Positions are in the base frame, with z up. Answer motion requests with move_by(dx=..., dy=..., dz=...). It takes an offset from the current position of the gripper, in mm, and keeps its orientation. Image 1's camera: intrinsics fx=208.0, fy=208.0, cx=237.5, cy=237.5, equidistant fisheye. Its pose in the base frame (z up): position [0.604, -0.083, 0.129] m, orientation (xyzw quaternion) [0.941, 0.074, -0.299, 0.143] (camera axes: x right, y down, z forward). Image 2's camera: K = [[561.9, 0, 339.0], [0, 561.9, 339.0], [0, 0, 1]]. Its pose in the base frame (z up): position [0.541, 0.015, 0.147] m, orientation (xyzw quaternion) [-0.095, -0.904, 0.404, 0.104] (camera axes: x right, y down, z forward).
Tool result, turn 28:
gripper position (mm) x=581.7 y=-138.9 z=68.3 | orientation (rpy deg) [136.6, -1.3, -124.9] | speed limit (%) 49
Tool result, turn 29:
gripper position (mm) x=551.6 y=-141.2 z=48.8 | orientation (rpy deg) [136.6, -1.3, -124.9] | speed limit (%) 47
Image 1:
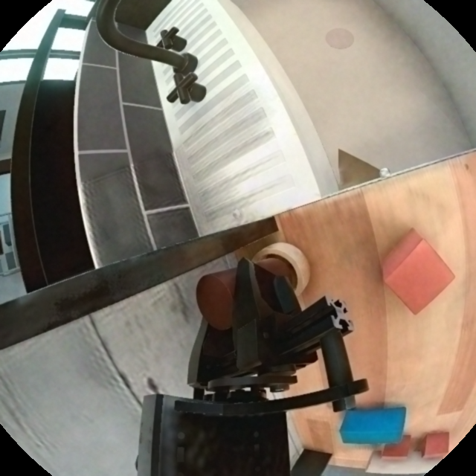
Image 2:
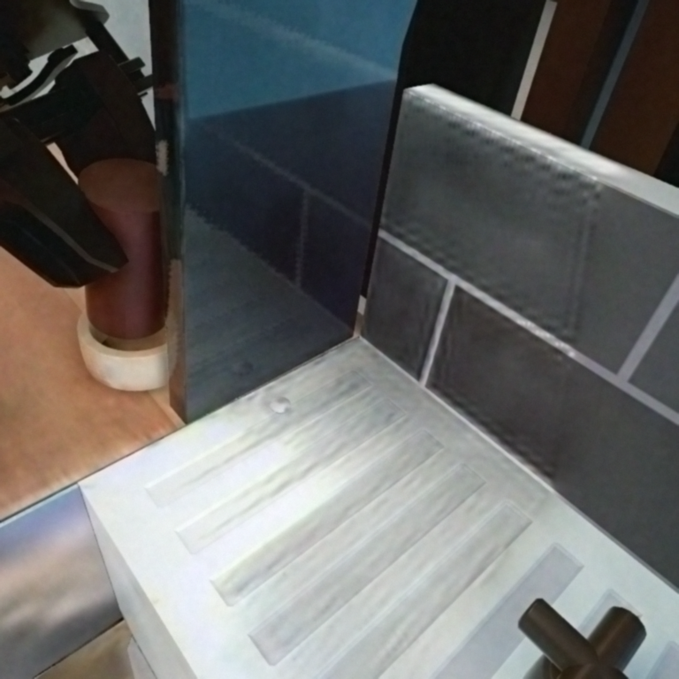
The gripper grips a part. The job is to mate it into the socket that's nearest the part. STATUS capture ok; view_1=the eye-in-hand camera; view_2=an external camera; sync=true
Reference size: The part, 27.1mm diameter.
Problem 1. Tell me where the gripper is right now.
x=551.6 y=-141.2 z=48.8
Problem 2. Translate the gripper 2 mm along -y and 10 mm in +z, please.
move_by(dx=0.0, dy=-2.0, dz=10.0)
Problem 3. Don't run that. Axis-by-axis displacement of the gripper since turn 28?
x=-30.1 y=-2.3 z=-19.5
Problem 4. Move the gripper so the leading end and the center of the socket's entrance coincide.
move_by(dx=-2.4, dy=-2.4, dz=-5.9)
